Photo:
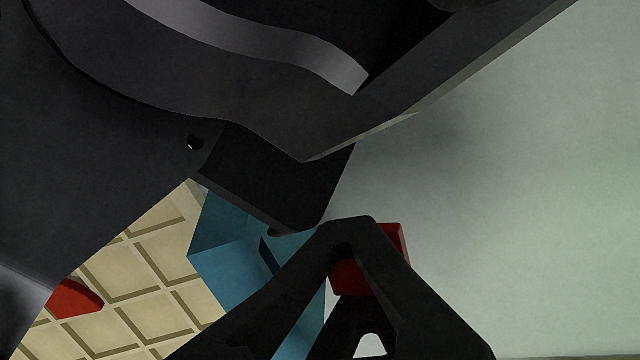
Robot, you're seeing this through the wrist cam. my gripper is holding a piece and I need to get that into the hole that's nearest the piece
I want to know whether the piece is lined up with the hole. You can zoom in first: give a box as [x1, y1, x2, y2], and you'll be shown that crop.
[180, 110, 430, 360]
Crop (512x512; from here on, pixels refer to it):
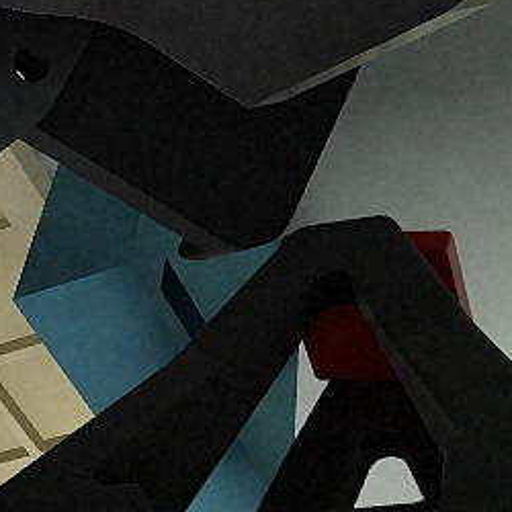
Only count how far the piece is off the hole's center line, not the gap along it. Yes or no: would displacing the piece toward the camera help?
No
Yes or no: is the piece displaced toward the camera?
Yes
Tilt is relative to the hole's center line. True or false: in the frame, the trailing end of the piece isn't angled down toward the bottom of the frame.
False
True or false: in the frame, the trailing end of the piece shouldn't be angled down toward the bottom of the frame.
True
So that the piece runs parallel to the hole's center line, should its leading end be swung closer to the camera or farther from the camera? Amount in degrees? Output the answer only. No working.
6 deg closer
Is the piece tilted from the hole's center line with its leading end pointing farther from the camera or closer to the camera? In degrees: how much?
6 deg farther
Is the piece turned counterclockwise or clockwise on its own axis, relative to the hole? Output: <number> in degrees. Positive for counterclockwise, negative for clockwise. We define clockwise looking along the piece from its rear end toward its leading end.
-2
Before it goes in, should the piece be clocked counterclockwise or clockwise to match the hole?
counterclockwise
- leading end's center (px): (298,310)
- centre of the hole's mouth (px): (203,338)
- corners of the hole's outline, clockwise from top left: (166,257), (242,382), (239,415), (160,289)
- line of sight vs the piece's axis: 68 deg
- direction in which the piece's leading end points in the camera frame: [-0.93, 0.05, 0.37]
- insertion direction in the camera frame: [-0.92, 0.30, 0.25]
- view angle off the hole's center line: 69 deg
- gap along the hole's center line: 17 mm
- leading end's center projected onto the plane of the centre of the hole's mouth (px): (194,340)
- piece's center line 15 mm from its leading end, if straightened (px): (394,282)
